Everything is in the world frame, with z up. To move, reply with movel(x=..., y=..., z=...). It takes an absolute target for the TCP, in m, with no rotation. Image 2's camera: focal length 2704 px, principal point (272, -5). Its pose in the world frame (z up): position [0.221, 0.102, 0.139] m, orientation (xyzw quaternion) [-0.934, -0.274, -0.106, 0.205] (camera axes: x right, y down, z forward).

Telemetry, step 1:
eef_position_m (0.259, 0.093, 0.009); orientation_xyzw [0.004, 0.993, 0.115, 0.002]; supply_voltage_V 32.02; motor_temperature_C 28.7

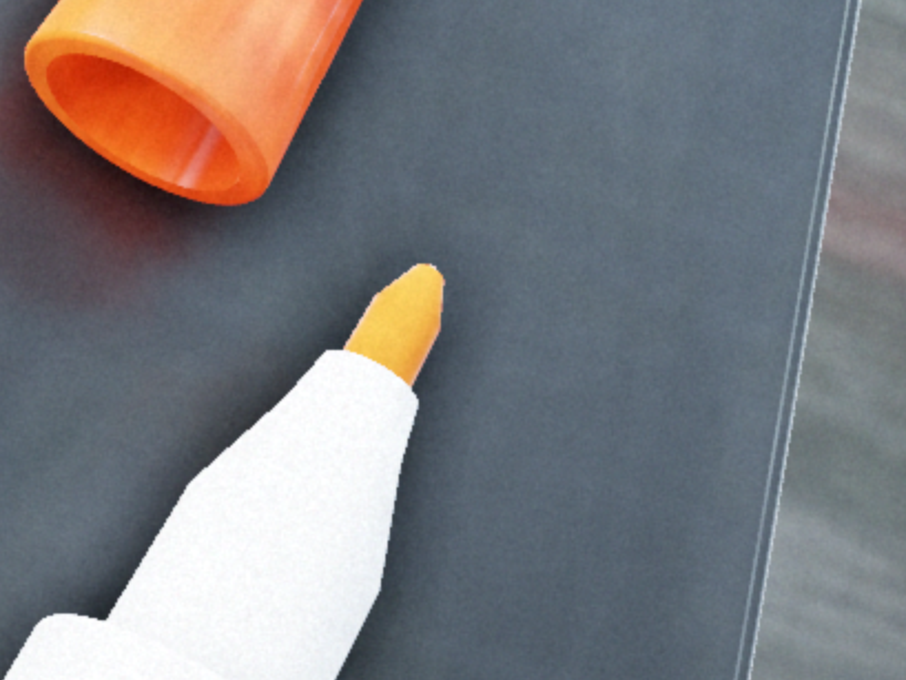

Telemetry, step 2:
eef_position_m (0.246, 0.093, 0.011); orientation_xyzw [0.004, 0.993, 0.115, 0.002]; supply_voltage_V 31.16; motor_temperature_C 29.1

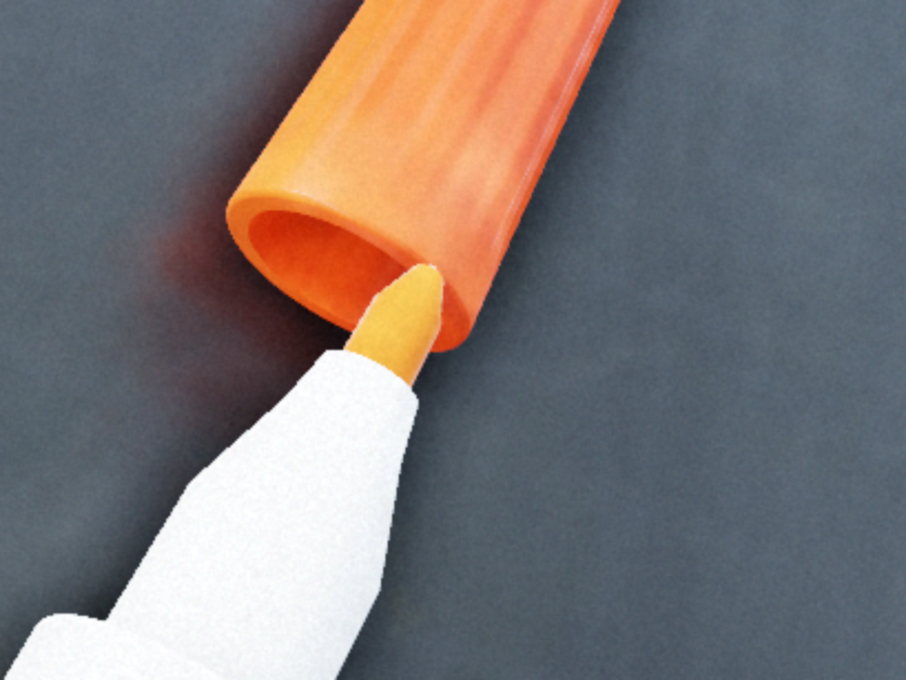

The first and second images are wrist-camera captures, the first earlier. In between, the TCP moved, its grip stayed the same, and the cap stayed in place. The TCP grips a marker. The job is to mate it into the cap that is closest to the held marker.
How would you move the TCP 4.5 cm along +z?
movel(x=0.246, y=0.093, z=0.056)

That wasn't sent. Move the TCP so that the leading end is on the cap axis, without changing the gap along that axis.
movel(x=0.244, y=0.093, z=0.003)

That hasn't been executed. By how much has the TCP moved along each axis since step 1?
(-0.013, 0.000, 0.002)
